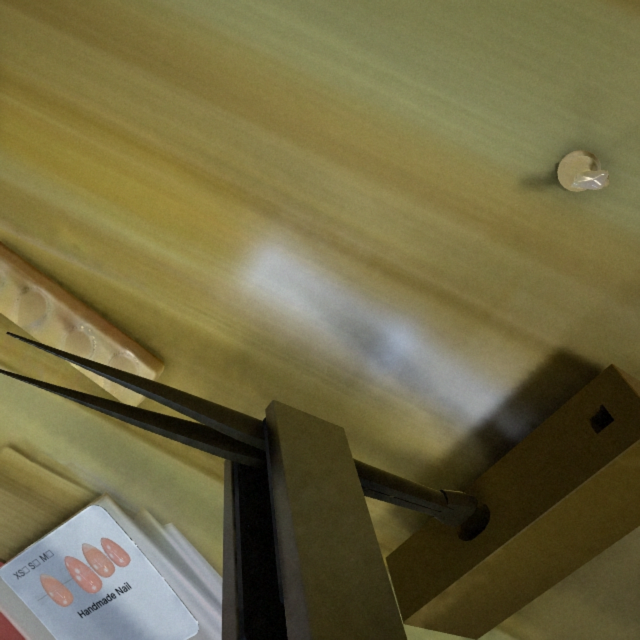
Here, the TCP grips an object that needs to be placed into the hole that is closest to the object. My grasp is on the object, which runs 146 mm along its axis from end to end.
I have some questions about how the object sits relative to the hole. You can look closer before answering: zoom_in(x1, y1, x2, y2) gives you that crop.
zoom_in(360, 430, 530, 600)
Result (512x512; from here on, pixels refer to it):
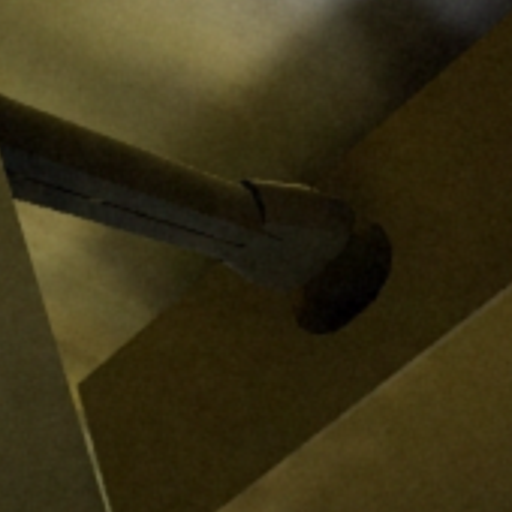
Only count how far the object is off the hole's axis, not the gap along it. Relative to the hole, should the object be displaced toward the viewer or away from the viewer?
Toward the viewer
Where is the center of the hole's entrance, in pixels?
(341, 278)
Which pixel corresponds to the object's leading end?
(320, 249)
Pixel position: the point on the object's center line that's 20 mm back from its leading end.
(186, 202)
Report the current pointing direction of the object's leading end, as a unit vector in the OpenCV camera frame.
[0.81, 0.39, 0.45]
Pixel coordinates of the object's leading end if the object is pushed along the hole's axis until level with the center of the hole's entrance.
(329, 252)
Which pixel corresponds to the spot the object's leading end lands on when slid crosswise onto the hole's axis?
(332, 275)
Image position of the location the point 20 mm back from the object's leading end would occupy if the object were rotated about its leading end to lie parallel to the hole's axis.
(188, 202)
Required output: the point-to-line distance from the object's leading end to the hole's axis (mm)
3.3
